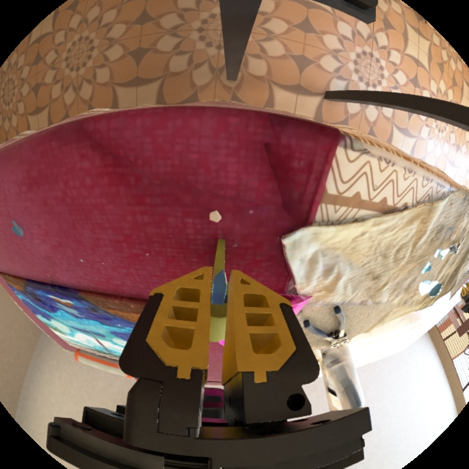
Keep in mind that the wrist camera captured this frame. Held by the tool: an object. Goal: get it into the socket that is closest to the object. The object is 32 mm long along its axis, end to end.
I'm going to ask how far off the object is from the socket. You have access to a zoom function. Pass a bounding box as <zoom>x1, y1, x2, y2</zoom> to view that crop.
<zoom>170, 240, 270, 340</zoom>
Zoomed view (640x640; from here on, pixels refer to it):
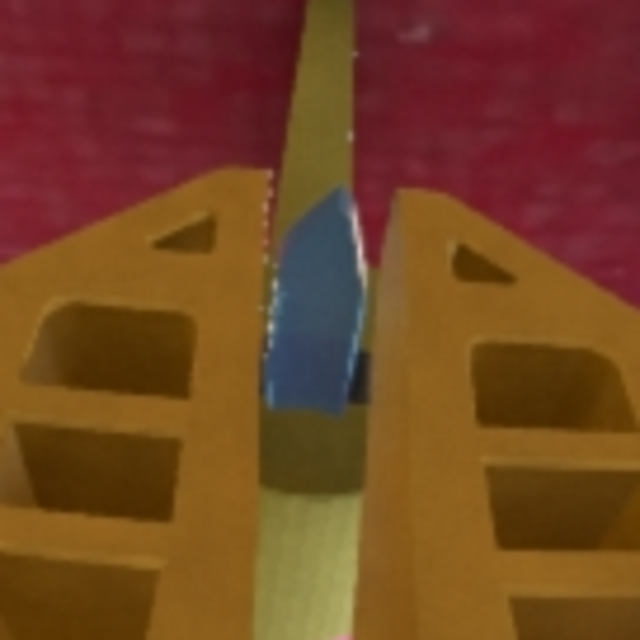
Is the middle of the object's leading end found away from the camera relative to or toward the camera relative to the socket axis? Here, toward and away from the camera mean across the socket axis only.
toward
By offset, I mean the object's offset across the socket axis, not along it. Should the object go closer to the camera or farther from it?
Farther
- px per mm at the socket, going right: 9.1
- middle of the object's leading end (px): (305, 401)
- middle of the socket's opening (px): (308, 365)
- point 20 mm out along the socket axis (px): (326, 250)
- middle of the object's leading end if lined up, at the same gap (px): (314, 330)
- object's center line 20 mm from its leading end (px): (321, 285)
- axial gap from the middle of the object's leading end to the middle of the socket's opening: 0.67 cm
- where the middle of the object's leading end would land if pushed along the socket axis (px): (300, 435)
